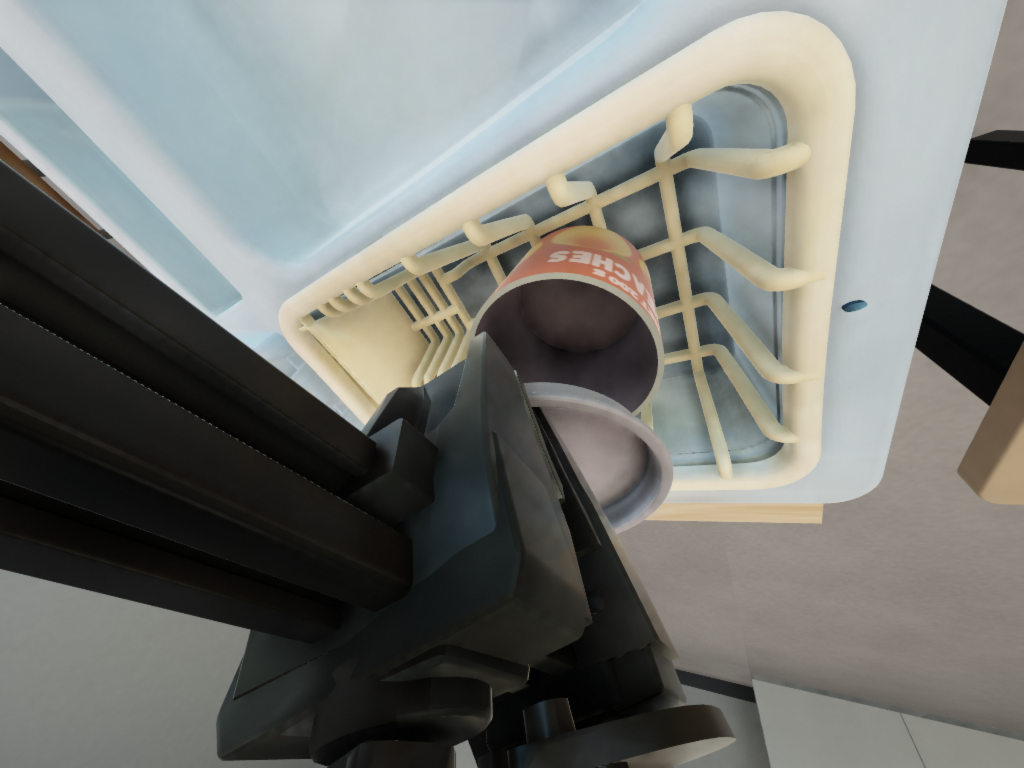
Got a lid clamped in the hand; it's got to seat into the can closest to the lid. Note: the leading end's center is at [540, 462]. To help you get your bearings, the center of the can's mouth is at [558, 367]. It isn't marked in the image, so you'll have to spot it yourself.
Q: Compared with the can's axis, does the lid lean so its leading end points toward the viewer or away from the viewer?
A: away

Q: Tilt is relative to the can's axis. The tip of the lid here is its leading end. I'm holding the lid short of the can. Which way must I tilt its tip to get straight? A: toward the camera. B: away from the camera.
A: A

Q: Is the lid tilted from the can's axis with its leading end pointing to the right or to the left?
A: left

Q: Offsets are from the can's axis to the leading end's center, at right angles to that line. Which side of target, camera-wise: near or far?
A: Far.

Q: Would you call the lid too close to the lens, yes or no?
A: No
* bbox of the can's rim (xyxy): [473, 279, 657, 430]
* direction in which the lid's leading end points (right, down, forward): [0.07, -0.63, 0.77]
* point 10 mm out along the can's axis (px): [552, 387]
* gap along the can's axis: 30 mm
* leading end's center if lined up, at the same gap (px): [539, 434]
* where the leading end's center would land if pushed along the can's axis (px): [558, 395]
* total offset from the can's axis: 12 mm
